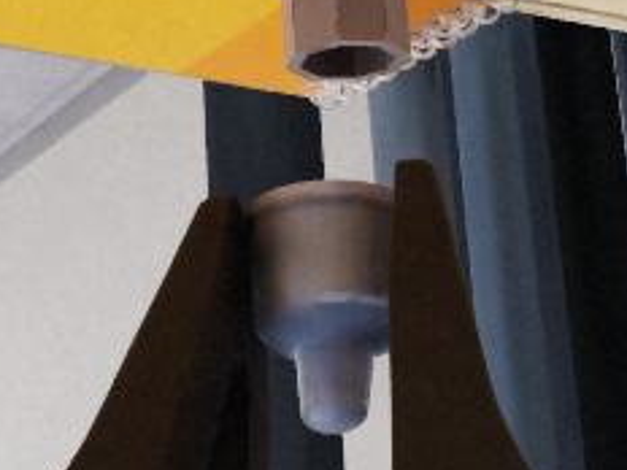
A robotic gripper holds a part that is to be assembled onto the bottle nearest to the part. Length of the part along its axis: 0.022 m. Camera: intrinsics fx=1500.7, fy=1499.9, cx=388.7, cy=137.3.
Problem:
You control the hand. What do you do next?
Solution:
Tilt the part's rear end 2 degrees right and 12 degrees farther from the camera, pivoting on its leading end. Shift the part 3.0 mm right and 3.3 mm closer to the camera. Then guide it straight on.
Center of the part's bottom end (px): [329, 215]
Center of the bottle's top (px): [348, 62]
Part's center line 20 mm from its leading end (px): [333, 406]
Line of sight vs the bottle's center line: 70 degrees
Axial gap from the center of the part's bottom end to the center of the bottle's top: 15.0 mm
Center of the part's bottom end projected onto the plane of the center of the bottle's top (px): [319, 75]
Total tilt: 12 degrees
